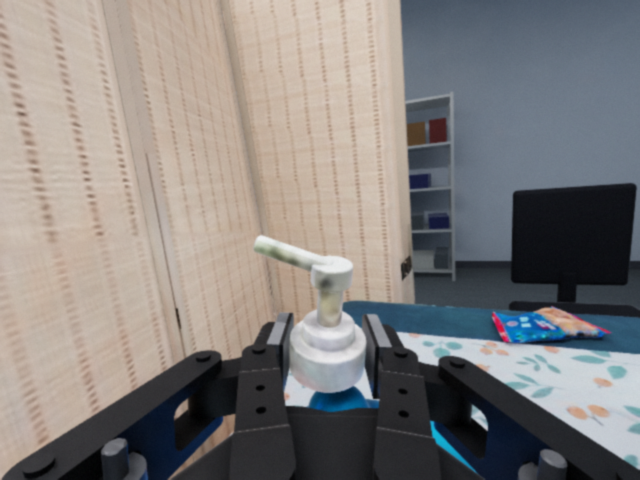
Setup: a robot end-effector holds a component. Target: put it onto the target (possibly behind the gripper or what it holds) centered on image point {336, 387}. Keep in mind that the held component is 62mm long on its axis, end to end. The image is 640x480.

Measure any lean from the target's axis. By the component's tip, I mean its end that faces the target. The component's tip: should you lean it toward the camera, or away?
toward
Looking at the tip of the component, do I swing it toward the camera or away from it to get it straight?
Toward
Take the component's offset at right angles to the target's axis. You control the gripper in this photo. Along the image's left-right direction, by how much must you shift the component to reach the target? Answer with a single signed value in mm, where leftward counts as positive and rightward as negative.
-3.6 mm
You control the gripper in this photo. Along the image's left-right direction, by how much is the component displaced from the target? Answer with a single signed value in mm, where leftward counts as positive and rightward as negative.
+3.6 mm
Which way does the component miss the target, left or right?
left
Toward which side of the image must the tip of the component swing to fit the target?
Right
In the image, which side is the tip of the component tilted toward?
Left
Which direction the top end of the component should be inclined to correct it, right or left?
It should be inclined to the left.
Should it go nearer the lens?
Yes
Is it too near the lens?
No
